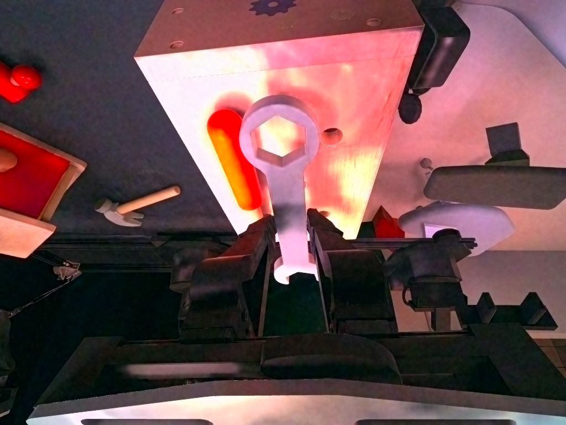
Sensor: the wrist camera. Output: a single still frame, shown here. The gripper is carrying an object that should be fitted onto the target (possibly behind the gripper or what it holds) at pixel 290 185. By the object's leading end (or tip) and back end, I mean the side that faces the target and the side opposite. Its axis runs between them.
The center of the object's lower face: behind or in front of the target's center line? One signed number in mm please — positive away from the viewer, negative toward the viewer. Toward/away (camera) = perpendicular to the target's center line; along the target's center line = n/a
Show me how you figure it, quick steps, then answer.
Leading end at (289, 216), target at (290, 185)
Gap along the axis ≈ 33.6 mm
Pushed straight on, it lands at (289, 176)
Its miss has a component of 9.4 px toward the viewer
Scale that way ≈ 0.82 px/mm
Offset = 9.4 / 0.82 = 11.5 mm
So: -11.5
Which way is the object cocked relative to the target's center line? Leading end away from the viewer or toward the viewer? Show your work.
If it were straight, the object would be seen about 60° from end-on
It's seen about 50° from end-on
Its back end leans 60 - 50 = 10° toward the viewer, so its leading end points away from the viewer
So: Away
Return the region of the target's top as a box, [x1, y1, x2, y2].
[131, 24, 426, 243]
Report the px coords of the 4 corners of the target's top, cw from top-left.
(131, 56), (426, 24), (356, 239), (241, 243)
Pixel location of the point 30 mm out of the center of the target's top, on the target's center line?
(290, 219)
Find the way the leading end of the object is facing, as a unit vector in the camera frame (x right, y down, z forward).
[0.01, -0.75, 0.66]
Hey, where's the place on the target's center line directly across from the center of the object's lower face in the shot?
(290, 224)
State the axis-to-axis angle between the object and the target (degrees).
10
